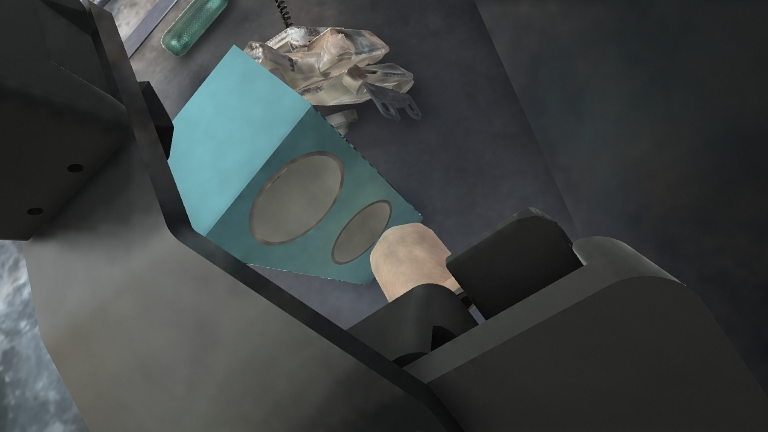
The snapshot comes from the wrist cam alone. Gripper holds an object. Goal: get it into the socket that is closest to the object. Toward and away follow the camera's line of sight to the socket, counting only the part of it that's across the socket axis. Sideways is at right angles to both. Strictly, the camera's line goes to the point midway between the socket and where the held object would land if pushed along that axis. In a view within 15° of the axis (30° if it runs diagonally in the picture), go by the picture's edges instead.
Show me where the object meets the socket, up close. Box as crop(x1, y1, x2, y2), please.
crop(280, 100, 470, 290)
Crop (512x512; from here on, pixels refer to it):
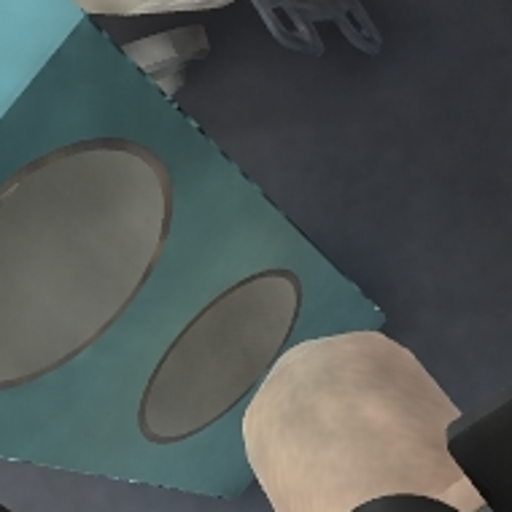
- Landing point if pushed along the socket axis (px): [256, 324]
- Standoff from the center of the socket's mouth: 10 mm
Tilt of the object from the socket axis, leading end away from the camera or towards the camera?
Away
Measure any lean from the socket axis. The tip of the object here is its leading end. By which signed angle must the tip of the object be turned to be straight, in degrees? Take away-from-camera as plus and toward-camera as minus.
-6°
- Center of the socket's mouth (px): [224, 358]
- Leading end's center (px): [297, 359]
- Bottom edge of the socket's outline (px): [156, 434]
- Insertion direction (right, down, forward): [-0.70, -0.59, 0.40]
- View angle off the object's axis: 63°
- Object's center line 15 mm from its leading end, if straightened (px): [365, 418]
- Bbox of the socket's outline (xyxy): [145, 276, 295, 436]
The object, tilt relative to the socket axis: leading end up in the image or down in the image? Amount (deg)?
13° up
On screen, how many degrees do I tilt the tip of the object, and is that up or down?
13°, down
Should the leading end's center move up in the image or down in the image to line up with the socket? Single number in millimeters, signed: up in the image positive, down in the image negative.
-8
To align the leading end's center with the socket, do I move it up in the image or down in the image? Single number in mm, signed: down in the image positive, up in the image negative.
8
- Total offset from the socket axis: 8 mm
